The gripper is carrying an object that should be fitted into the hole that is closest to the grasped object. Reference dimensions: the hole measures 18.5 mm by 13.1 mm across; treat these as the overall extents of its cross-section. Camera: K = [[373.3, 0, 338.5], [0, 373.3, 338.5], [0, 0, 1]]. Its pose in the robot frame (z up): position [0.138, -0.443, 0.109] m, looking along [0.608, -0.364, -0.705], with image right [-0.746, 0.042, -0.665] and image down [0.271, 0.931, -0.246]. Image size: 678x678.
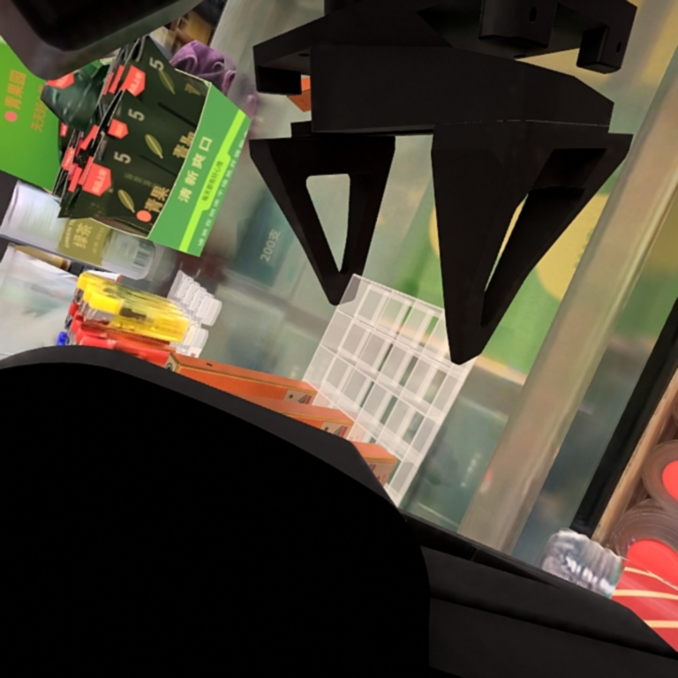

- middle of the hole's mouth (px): (378, 471)
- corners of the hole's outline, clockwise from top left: (377, 441), (401, 461), (379, 502), (357, 481)
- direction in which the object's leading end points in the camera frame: [0.61, 0.27, 0.74]
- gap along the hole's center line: 1.0 mm
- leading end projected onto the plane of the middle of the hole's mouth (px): (379, 470)
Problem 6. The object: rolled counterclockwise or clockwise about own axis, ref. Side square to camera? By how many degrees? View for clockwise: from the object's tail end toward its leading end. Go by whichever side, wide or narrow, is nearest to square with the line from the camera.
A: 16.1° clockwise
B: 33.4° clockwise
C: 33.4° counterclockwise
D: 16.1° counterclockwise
B
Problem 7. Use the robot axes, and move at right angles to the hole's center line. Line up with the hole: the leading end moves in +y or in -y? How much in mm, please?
+y, 0.2 mm
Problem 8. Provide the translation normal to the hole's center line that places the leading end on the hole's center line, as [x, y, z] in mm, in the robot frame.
[0.3, 0.2, 0.0]
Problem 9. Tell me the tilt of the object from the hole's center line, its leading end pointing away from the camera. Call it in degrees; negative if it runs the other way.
4.1
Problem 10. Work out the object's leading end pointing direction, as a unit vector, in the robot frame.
[0.07, 0.01, -1.00]
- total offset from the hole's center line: 0.4 mm
